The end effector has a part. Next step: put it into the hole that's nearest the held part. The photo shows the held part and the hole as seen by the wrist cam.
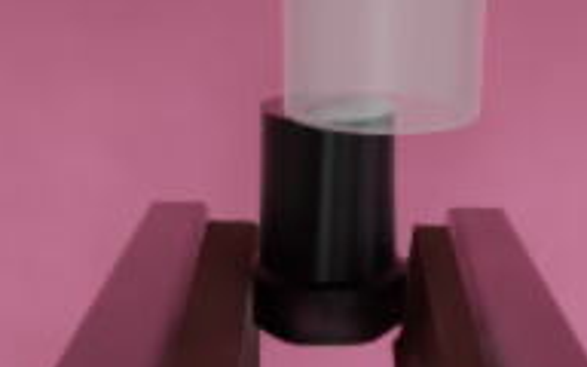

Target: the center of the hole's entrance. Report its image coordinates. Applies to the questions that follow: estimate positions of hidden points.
[381, 111]

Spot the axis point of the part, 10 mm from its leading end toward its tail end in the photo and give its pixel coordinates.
[327, 290]

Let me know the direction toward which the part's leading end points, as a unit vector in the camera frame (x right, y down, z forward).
[0.01, -0.93, -0.37]

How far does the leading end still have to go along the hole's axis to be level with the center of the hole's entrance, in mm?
0 mm

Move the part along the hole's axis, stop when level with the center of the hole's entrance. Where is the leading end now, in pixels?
[327, 98]

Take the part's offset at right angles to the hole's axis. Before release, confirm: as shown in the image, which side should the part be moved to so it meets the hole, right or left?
Right

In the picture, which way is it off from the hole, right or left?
left

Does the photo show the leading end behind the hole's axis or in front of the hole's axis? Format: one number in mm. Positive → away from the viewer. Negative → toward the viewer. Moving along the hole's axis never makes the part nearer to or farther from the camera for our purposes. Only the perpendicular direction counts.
+3

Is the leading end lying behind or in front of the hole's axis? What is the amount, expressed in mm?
Behind, 3 mm

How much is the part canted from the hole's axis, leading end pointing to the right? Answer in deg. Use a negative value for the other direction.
-0.2

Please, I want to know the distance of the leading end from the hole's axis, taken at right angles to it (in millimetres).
4 mm
